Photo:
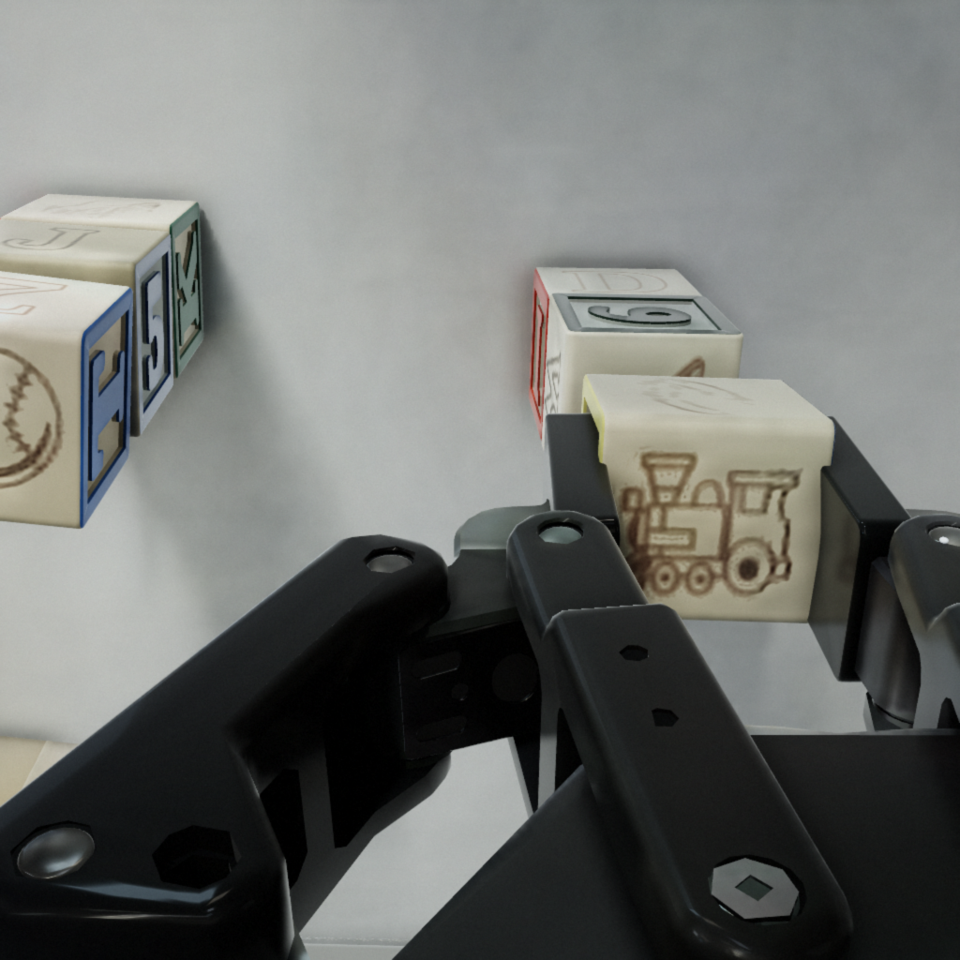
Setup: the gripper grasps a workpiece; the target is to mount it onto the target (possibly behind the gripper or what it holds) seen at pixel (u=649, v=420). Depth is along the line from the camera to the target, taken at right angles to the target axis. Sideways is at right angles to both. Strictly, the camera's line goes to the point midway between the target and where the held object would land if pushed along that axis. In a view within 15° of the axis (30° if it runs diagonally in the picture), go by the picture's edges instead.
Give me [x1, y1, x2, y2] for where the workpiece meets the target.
[480, 300, 830, 650]
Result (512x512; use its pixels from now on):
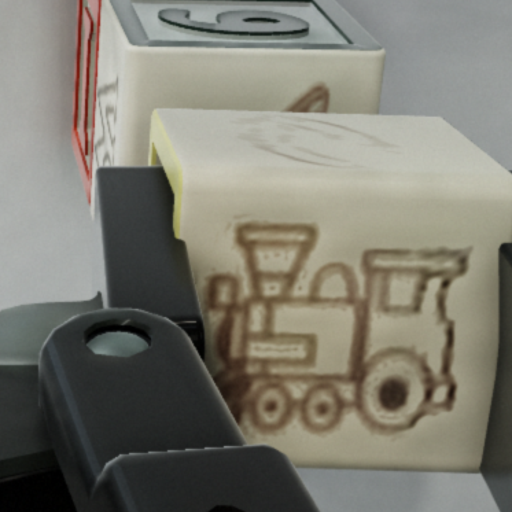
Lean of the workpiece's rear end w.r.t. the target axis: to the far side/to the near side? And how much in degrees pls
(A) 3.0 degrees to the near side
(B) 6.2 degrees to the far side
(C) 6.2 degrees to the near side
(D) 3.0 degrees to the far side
C
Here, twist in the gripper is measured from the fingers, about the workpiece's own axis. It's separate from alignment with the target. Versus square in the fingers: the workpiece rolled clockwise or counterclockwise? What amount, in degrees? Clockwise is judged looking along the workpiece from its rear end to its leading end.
Clockwise, 1.7 degrees
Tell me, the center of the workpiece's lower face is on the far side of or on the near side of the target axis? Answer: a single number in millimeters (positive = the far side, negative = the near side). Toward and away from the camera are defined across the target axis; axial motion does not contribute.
+0.3
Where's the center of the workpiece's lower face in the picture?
(285, 241)
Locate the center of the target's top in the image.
(247, 176)
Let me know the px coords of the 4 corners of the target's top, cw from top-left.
(128, 45), (390, 50), (359, 299), (112, 296)
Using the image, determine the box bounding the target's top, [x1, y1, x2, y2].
[112, 45, 390, 299]
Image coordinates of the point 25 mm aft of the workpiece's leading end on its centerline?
(329, 315)
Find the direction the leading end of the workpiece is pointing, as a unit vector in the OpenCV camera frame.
[0.00, -0.28, 0.96]
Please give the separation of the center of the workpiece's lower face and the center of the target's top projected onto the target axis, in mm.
20.2 mm
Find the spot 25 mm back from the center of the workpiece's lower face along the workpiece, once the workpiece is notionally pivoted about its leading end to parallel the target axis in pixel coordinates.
(340, 339)
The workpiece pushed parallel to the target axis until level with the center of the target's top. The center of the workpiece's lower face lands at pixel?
(249, 178)
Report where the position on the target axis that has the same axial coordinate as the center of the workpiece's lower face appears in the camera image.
(283, 239)
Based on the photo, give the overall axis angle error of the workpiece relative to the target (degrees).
6.2 degrees
